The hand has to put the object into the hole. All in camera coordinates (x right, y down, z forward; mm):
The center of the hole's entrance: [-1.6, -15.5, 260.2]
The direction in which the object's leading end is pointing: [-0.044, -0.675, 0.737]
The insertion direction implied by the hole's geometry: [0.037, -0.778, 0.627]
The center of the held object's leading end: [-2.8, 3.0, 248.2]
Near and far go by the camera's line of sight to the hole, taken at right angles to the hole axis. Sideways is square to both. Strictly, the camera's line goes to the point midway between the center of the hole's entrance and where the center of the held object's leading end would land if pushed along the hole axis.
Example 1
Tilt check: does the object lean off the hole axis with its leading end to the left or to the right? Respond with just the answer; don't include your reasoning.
left
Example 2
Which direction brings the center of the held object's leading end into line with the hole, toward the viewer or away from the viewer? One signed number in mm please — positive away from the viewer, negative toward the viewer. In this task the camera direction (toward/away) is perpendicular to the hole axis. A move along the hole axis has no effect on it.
-2.2
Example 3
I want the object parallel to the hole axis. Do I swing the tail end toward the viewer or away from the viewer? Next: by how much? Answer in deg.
9 degrees away
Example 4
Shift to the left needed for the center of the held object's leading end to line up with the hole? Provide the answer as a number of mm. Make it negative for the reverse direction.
-0.3
